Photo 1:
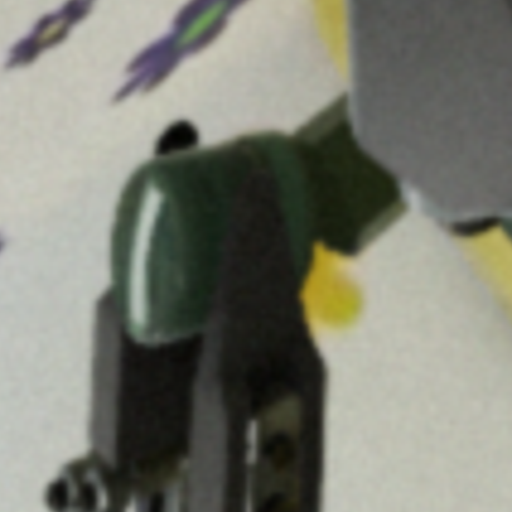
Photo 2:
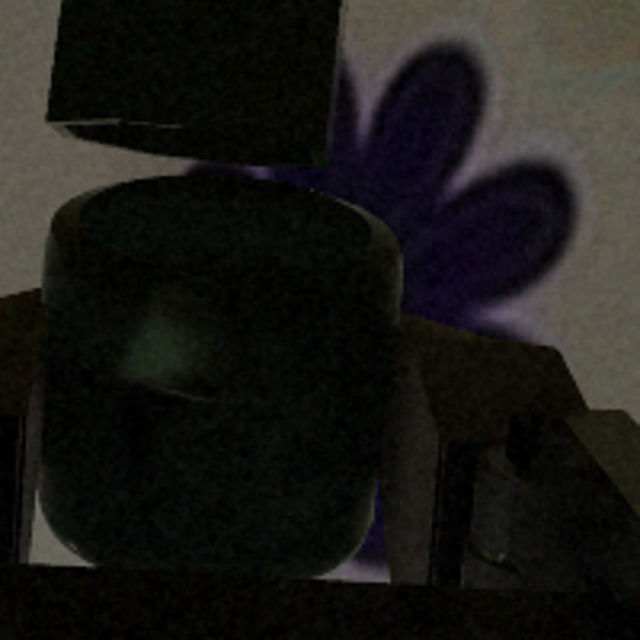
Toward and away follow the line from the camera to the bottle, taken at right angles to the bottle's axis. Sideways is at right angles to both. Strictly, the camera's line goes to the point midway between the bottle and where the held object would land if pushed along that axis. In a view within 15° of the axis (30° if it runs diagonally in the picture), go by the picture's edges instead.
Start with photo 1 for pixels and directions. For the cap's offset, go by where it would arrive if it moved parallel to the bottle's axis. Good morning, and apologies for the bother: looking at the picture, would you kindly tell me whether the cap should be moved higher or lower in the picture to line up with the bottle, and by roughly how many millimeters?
Lower, by 2 mm

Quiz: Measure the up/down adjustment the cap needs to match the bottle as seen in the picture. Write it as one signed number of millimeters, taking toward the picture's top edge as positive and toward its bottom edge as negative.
-2 mm

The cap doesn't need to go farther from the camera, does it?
No, it doesn't.

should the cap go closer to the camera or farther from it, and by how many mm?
closer to the camera, 4 mm

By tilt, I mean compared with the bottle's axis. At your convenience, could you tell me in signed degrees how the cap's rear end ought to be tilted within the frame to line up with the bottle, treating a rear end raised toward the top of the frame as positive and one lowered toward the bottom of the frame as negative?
-22°
